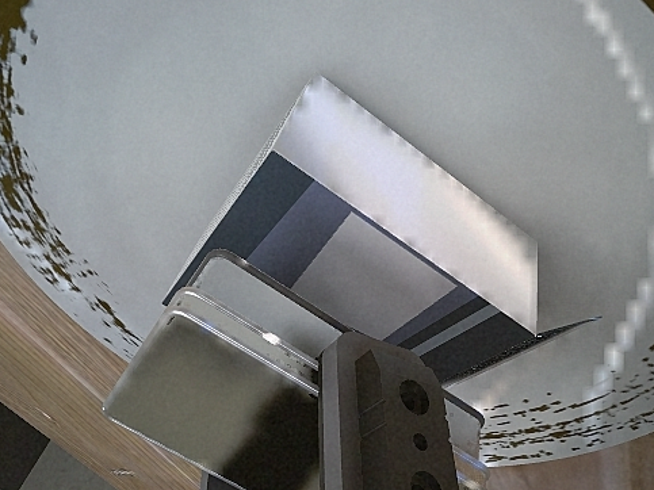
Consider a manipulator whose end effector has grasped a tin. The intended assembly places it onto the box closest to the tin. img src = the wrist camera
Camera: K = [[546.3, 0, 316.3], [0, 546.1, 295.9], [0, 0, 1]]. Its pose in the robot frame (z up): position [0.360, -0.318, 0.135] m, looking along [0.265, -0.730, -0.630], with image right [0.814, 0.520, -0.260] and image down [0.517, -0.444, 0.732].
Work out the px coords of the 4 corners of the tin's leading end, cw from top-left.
(216, 240), (493, 418), (365, 480), (141, 351)

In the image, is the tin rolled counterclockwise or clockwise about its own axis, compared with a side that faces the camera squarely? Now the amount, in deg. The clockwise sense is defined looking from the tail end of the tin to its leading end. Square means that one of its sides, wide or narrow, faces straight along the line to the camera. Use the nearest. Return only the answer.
Clockwise, 20°

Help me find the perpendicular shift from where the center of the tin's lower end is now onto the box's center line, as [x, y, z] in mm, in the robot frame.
[4.2, -7.9, 0.0]

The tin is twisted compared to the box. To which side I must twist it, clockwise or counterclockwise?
Clockwise

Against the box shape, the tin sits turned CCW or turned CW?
CCW

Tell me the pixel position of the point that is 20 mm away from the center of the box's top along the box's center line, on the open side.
(310, 376)

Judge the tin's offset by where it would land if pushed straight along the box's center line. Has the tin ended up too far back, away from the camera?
No

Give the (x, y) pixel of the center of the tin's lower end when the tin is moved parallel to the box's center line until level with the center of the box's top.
(332, 300)

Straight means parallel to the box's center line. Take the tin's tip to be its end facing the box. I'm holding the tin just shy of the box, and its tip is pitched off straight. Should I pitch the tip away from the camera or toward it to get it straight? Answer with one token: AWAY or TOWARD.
TOWARD

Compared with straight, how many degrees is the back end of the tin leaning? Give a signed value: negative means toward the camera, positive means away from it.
-5°

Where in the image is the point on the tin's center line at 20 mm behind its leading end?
(280, 454)

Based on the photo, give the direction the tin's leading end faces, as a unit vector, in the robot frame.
[0.04, -0.07, -1.00]

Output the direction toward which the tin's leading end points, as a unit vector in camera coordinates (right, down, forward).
[0.25, -0.68, 0.69]

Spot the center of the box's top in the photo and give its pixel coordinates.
(329, 319)

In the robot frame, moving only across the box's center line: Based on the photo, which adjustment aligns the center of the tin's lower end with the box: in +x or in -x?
+x
